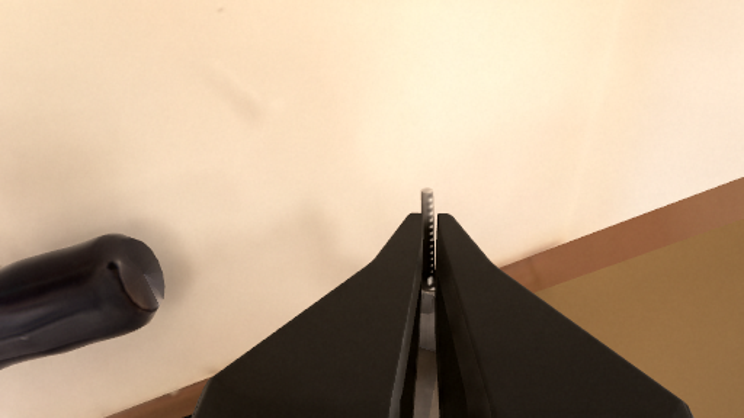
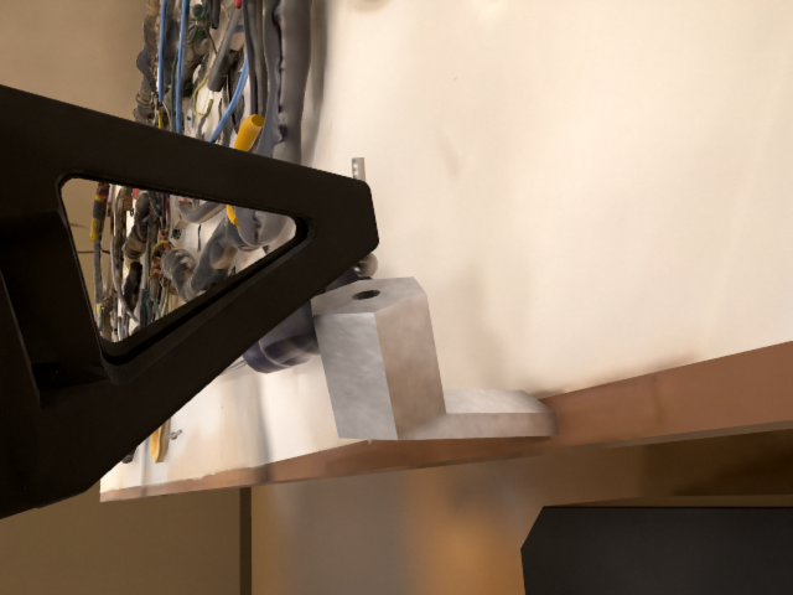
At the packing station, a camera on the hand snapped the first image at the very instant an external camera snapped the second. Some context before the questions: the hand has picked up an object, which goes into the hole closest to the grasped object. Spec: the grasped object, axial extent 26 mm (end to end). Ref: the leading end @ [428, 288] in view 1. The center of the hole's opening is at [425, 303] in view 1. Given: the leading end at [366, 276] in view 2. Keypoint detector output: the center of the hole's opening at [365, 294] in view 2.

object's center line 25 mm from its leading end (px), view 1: [429, 194]
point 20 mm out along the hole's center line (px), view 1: [434, 240]
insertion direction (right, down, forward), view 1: [-0.04, 0.79, 0.61]
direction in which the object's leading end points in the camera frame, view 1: [0.04, 0.89, 0.46]
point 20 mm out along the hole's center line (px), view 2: [349, 207]
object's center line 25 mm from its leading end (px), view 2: [359, 162]
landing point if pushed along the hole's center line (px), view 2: [369, 294]
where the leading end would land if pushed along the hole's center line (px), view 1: [427, 301]
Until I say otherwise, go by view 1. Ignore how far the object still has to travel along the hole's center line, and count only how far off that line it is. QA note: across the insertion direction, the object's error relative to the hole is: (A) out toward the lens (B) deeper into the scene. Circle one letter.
B
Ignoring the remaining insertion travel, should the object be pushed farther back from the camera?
No.
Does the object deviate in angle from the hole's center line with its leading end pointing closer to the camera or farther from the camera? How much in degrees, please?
closer, 9°
